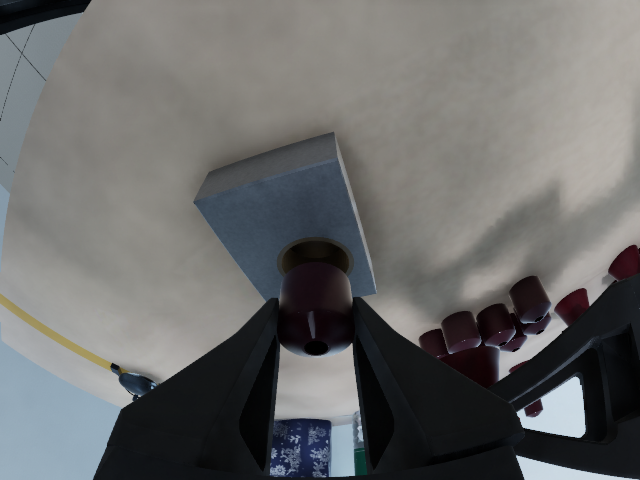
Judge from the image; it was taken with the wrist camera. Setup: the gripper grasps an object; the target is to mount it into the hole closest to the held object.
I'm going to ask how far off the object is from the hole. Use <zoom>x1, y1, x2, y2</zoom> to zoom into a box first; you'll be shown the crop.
<zoom>230, 160, 420, 350</zoom>
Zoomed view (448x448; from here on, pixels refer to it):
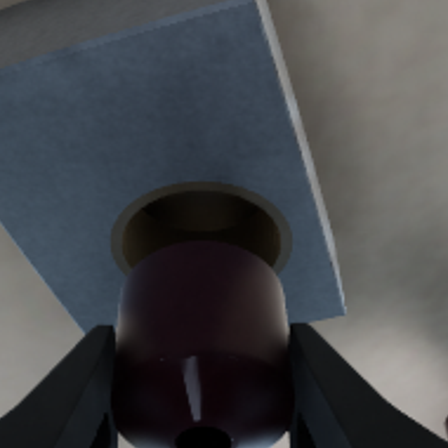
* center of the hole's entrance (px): [201, 247]
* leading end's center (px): [201, 305]
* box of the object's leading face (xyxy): [119, 239, 284, 361]
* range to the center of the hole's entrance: 13.8 cm
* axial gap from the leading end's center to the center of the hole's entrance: 14.6 mm
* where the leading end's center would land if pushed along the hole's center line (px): [201, 245]
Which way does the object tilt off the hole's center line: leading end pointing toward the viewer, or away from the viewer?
away
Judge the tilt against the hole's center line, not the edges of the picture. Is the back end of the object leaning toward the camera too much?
Yes
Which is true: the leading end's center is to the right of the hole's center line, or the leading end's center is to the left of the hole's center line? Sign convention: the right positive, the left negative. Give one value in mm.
0.1
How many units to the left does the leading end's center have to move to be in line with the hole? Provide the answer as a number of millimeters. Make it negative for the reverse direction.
0.1
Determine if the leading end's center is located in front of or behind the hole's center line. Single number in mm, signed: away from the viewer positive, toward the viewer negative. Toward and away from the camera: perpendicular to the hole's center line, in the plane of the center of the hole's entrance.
-0.6
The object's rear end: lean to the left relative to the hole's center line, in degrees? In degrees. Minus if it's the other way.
-0.2
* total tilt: 11.6°
